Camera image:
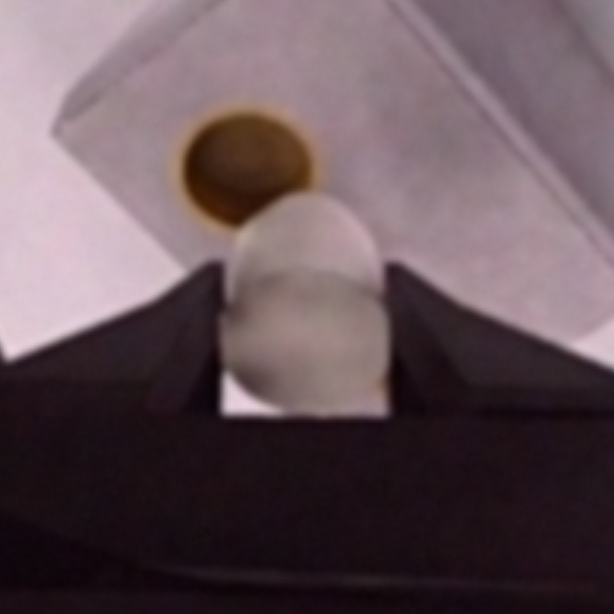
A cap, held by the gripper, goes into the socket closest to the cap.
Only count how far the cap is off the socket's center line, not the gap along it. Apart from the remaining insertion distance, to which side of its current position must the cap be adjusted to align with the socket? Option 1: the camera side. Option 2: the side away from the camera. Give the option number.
1
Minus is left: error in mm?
11 mm
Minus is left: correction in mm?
-11 mm
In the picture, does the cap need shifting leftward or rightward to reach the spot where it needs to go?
It needs shifting leftward.
